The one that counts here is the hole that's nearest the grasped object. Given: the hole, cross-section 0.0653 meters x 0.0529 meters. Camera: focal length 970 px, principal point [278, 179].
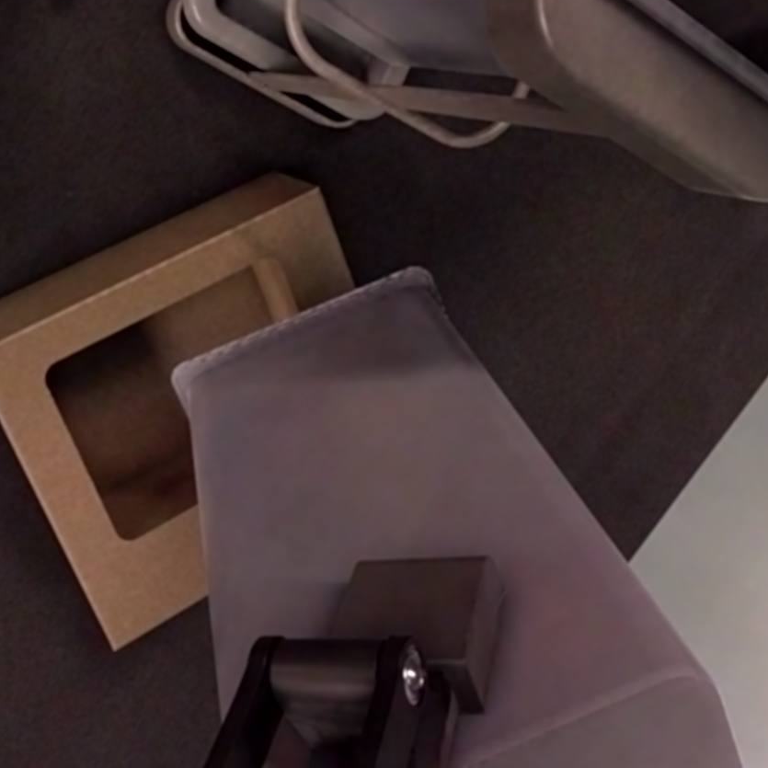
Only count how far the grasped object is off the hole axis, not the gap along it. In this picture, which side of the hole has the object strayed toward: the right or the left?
It has strayed toward the right.
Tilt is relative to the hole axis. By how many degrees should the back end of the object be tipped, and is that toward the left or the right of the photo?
14°, toward the right.
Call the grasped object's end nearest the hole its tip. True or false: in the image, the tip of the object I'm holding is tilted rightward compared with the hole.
True
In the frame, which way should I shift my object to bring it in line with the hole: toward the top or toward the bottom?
bottom
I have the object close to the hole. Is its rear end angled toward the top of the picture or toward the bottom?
Bottom
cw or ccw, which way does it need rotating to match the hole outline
cw
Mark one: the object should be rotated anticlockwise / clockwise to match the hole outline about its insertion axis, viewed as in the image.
clockwise
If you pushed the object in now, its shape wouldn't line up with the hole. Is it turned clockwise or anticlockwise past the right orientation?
It's turned anticlockwise past it.
